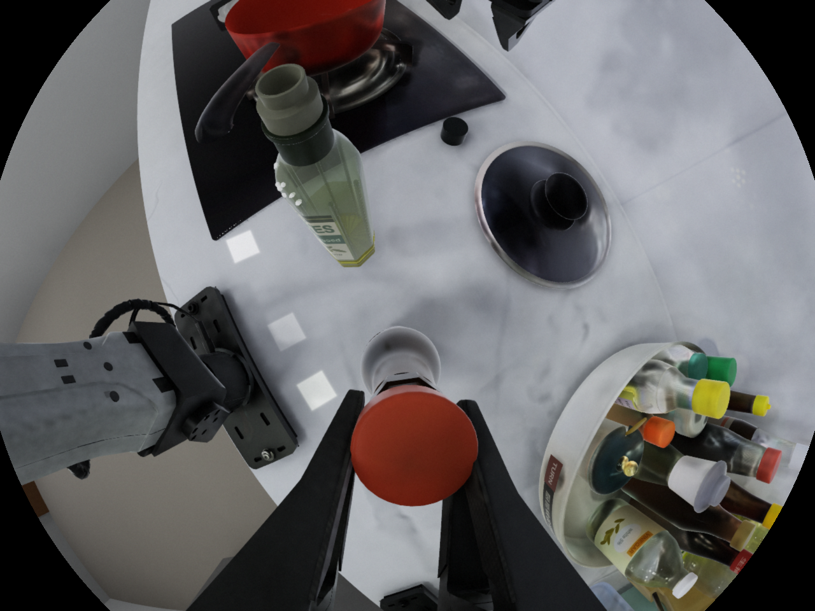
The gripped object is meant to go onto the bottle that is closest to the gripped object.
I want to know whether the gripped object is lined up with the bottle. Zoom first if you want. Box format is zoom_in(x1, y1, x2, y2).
zoom_in(320, 320, 510, 510)
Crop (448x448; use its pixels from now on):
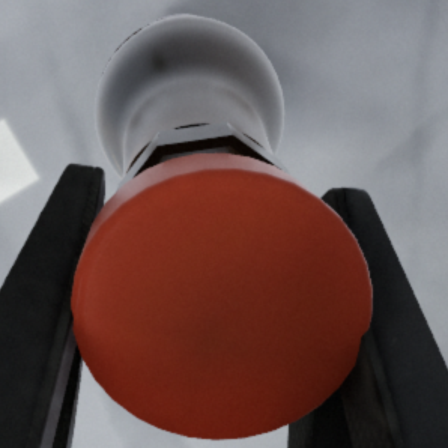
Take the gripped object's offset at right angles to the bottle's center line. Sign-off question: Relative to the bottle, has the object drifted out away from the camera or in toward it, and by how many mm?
Out away from the camera, 2.7 mm
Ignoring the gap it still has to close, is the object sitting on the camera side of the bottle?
No
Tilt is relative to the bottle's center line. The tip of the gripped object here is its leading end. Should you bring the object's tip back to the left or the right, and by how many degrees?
The right, 3°
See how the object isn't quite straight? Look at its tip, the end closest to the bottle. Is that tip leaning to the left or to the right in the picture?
Left
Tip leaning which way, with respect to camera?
Away from the camera.
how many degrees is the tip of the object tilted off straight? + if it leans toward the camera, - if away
-3°
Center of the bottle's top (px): (208, 225)
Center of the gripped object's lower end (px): (213, 275)
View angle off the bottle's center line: 18°
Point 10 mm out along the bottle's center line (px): (212, 251)
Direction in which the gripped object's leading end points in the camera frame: [-0.09, 0.12, 0.99]
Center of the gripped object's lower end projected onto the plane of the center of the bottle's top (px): (208, 244)
